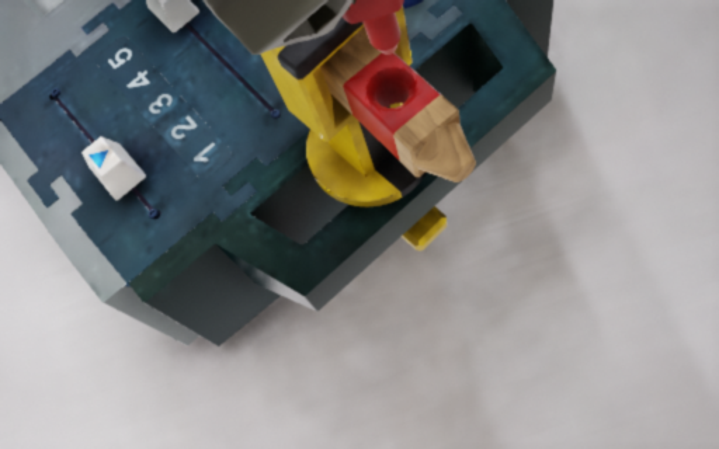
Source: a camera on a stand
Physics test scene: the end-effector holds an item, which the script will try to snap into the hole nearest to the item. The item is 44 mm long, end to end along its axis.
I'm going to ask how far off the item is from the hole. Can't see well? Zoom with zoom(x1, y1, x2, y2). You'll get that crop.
zoom(310, 0, 490, 180)
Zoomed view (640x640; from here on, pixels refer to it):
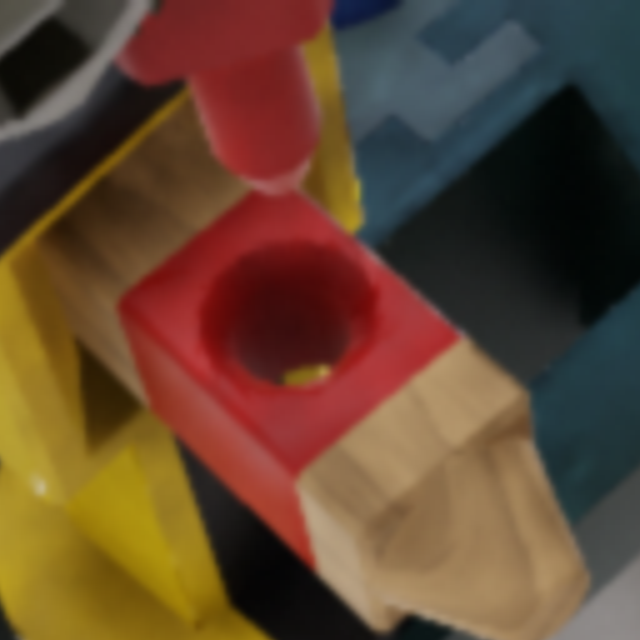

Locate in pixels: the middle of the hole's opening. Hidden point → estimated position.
(287, 317)

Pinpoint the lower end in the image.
(280, 175)

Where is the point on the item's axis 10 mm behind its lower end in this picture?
(250, 80)

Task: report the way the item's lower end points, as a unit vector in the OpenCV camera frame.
[0.22, 0.34, 0.92]

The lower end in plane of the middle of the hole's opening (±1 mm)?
No

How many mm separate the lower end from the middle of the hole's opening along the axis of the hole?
19.9 mm

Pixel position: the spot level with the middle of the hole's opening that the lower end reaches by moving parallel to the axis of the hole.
(316, 343)

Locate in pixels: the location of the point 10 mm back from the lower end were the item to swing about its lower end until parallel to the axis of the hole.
(259, 76)

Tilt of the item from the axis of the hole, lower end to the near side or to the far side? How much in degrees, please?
0.9° to the far side

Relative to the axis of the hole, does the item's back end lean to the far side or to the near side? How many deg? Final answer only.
0.9° to the near side

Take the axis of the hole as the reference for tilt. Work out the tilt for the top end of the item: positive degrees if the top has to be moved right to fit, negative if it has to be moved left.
+3.4°

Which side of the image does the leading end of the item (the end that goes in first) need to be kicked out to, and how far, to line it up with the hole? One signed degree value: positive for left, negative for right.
3.4°

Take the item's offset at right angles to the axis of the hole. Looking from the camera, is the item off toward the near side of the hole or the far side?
Near side

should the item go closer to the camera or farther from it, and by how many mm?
farther from the camera, 2.7 mm
